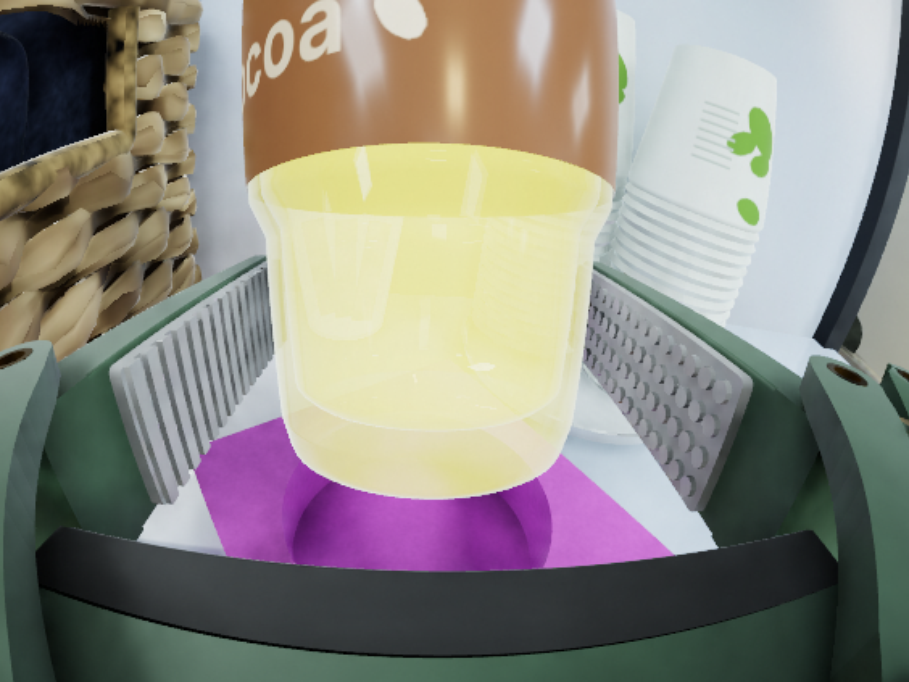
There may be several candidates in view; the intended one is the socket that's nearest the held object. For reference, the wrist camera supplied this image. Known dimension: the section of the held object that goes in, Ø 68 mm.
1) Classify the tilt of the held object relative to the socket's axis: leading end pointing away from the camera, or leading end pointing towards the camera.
Towards
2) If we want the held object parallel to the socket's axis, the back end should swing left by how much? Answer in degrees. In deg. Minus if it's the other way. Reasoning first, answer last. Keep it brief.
Leading end at (426, 443)
50 mm back along its center line: (430, 229)
If it were straight, that would be at (452, 242)
The difference has a component of 27.0 px left
At about 5.04 px/mm, that's 27.0 / 5.04 = 5.4 mm
Its back end leans asin(5.4 / 50) = 6° that way, so its leading end points right
Answer: -6
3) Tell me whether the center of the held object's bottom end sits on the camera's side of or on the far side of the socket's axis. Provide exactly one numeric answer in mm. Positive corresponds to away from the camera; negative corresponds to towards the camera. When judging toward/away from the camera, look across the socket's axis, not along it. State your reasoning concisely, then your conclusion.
Leading end at (426, 443), socket at (419, 504)
Gap along the axis ≈ 13.9 mm
Pushed straight in, it lands at (420, 480)
Its miss has a component of 23.5 px away from the camera
Scale that way ≈ 3.03 px/mm
Offset = 23.5 / 3.03 = 7.8 mm
Answer: 7.8
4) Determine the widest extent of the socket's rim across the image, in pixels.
271 px
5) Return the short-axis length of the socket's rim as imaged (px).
219 px
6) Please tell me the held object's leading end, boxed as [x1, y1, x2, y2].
[299, 407, 551, 506]
